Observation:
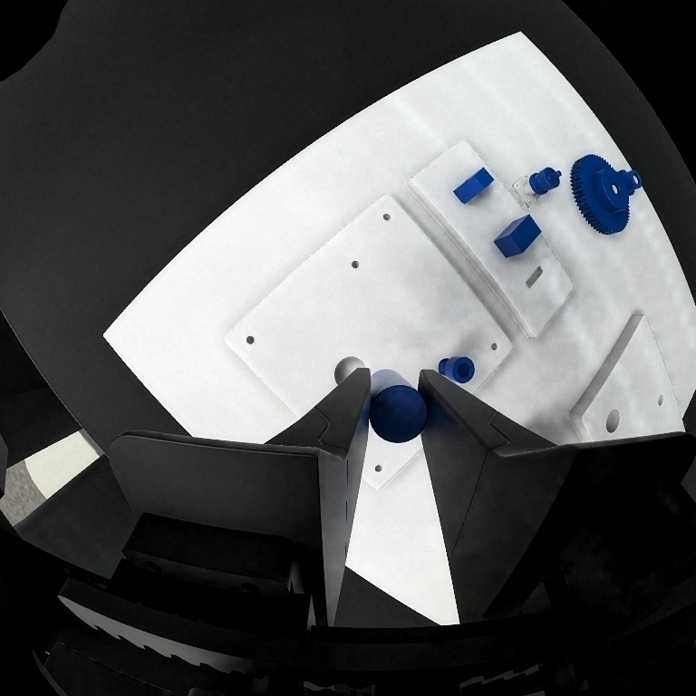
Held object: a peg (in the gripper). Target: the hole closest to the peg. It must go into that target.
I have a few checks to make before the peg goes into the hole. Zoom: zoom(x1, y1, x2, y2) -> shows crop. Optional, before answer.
zoom(290, 260, 510, 480)
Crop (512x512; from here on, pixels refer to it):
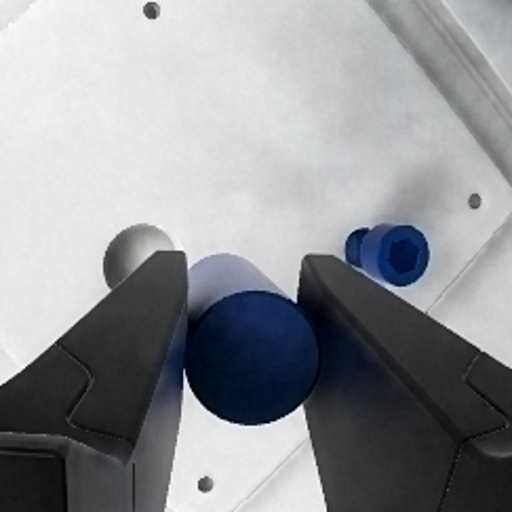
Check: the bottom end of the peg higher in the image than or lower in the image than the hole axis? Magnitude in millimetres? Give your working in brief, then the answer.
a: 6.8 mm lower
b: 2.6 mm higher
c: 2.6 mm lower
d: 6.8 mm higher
Leading end at (223, 299), hole at (145, 265)
Gap along the axis ≈ 30.6 mm
Pushed straight in, it lands at (181, 277)
Its miss has a component of 12.4 px down in the image
Scale that way ≈ 4.78 px/mm
Offset = 12.4 / 4.78 = 2.6 mm
Final answer: c
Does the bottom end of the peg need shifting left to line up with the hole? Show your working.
Leading end at (223, 299), hole at (145, 265)
Gap along the axis ≈ 30.6 mm
Pushed straight in, it lands at (181, 277)
Its miss has a component of 36.4 px right
Scale that way ≈ 4.71 px/mm
Offset = 36.4 / 4.71 = 7.7 mm
Final answer: yes
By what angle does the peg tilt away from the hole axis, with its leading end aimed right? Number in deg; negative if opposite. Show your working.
Leading end at (223, 299)
30 mm back along its center line: (239, 330)
If it were straight, that would be at (284, 331)
The difference has a component of 43.9 px left
At about 6.83 px/mm, that's 43.9 / 6.83 = 6.4 mm
Its tail end leans asin(6.4 / 30) = 12° that way, so its leading end points right
Final answer: 12
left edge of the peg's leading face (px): (176, 299)
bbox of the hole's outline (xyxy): [103, 224, 185, 306]
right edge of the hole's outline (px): (185, 264)
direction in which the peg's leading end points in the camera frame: [0.03, -0.03, 1.00]
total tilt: 12°
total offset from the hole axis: 8.1 mm
